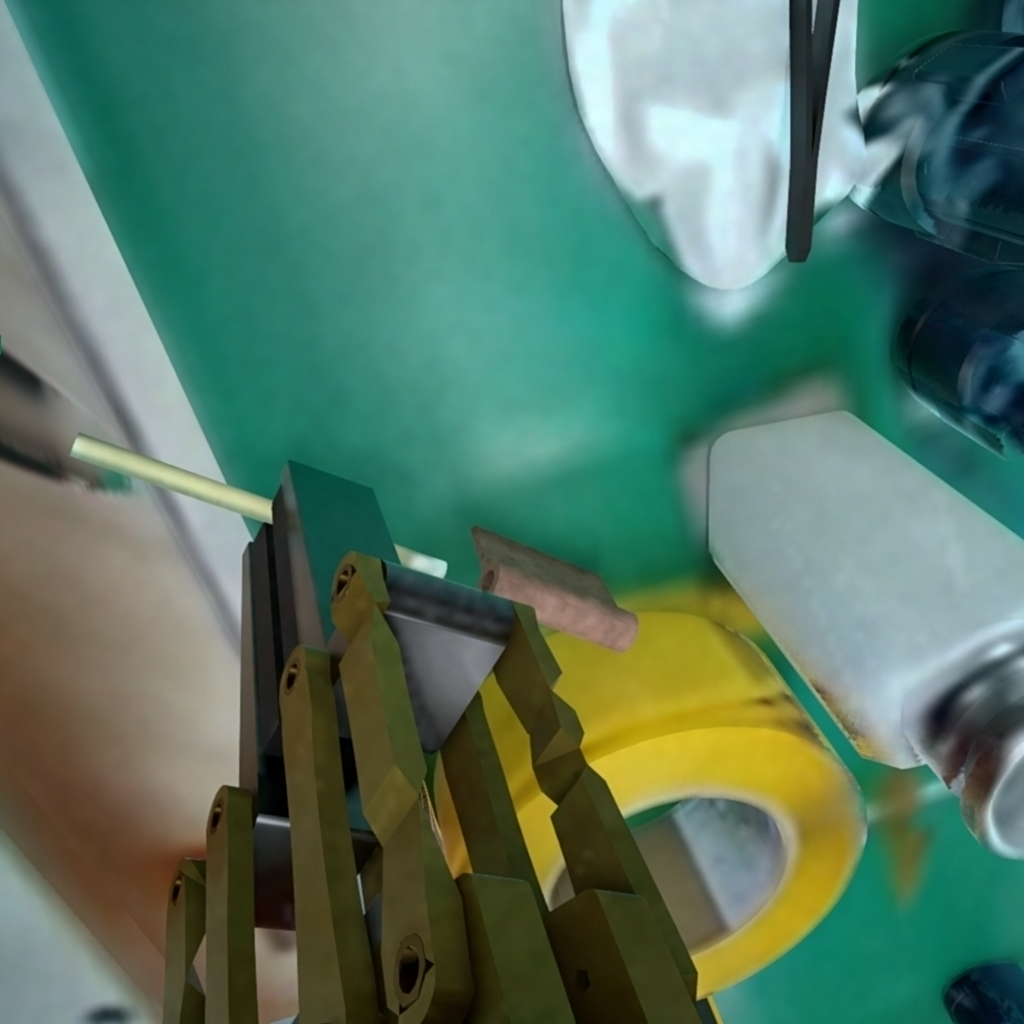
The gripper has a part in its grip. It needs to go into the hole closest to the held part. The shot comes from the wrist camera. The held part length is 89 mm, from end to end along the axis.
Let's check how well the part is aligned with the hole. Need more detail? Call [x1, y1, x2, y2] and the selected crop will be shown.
[380, 520, 530, 670]
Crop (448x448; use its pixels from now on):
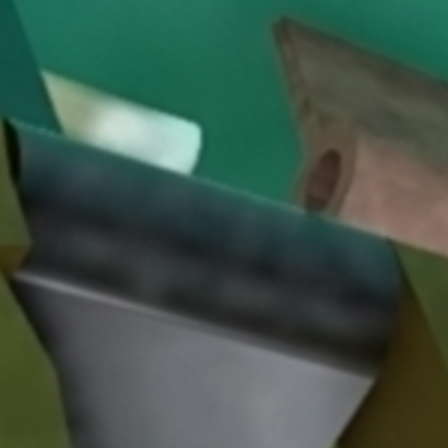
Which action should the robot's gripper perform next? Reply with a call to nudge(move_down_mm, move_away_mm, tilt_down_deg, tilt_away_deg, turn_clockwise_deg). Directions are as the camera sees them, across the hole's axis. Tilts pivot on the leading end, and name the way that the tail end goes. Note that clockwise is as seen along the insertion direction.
nudge(-1.9, 2.7, -1, 0, 0)
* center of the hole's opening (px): (323, 182)
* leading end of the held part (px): (185, 154)
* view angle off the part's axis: 68.9°
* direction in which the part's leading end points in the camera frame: [0.85, 0.33, 0.41]
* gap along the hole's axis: 14.1 mm
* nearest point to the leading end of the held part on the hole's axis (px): (183, 129)
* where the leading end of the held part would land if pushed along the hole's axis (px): (327, 207)
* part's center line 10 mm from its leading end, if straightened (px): (80, 116)
